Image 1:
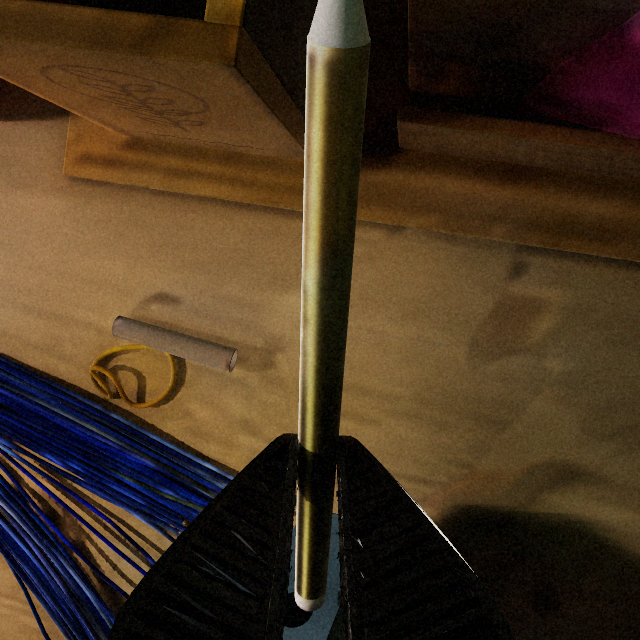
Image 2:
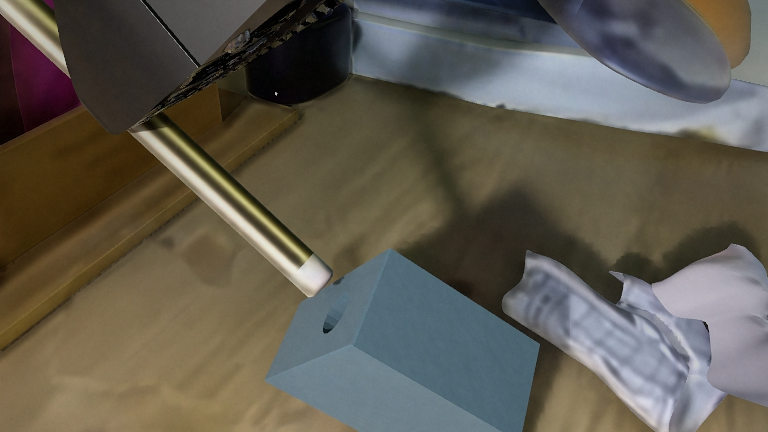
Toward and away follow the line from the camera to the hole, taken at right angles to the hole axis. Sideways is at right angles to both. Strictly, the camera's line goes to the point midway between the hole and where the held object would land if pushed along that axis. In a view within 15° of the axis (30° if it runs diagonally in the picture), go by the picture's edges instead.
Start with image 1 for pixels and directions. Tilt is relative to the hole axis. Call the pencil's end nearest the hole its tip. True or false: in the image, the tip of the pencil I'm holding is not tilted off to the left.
False
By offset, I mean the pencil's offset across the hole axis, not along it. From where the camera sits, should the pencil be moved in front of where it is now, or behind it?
behind
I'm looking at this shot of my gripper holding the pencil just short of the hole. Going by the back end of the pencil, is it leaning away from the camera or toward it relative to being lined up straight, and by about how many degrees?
Toward the camera, 8°
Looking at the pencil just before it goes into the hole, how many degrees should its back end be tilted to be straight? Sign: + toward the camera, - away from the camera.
-8°
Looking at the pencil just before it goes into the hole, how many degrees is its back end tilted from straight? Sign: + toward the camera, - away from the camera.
+8°
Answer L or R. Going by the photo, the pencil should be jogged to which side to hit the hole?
L
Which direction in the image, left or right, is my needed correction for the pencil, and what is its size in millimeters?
Left, 5.0 mm
